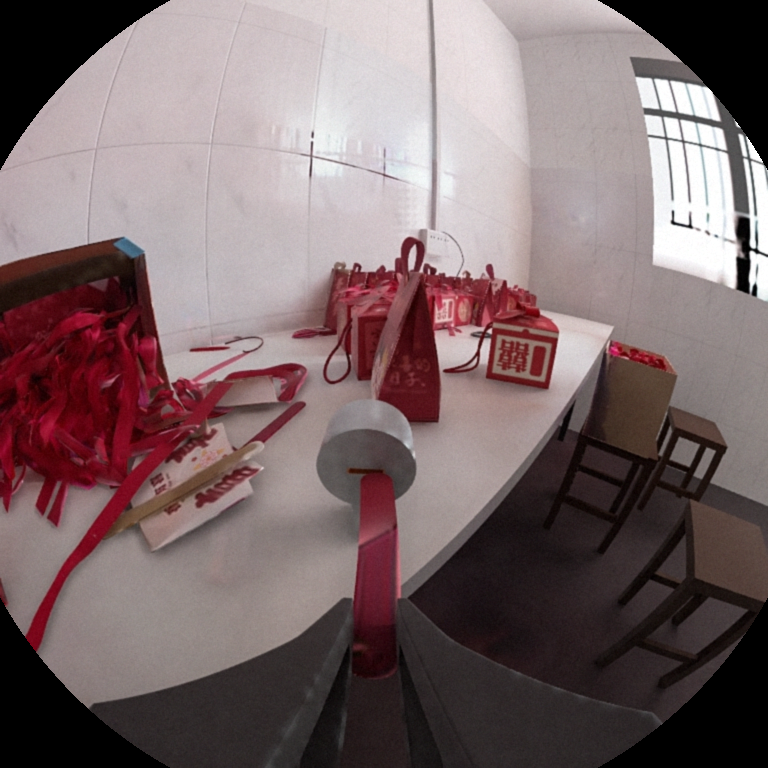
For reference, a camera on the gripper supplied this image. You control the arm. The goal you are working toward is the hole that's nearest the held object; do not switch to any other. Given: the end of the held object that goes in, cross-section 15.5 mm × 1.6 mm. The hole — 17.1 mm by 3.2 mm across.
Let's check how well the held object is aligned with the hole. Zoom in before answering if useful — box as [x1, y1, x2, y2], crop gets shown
[310, 440, 440, 570]
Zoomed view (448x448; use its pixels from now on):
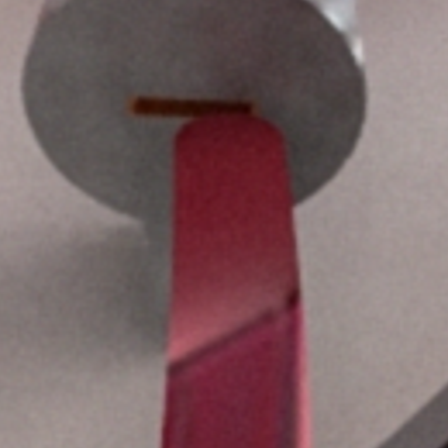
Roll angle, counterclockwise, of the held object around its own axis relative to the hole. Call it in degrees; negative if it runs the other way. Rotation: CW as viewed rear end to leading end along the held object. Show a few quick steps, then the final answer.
Across its leading end, its midline runs from x=196, y=116 to x=266, y=118
Matched to the hole, that would run from x=196, y=116 to x=266, y=118
So it's rolled about 0°
Answer: 0
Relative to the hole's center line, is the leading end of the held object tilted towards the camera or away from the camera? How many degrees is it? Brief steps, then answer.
If it were straight, the held object would be seen about 39° from end-on
It's seen about 39° from end-on
Its rear end leans 39 - 39 = 0°
Answer: 0°
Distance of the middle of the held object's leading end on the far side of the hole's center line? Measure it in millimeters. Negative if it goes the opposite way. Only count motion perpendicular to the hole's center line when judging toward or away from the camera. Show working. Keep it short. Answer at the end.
Leading end at x=231, y=117, hole at x=192, y=108
Gap along the axis ≈ 2.2 mm
Pushed straight in, it lands at x=231, y=108
Its miss has a component of 3.1 px towards the camera
Scale that way ≈ 5.41 px/mm
Offset = 3.1 / 5.41 = 0.6 mm
Answer: -0.6
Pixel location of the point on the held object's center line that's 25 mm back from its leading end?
x=228, y=242
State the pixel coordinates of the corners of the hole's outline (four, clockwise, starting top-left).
x=133, y=97, x=252, y=102, x=251, y=119, x=134, y=114
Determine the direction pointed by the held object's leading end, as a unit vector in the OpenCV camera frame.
[0.00, -0.37, 0.93]
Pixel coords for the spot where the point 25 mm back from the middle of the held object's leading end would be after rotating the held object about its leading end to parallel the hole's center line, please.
x=226, y=241
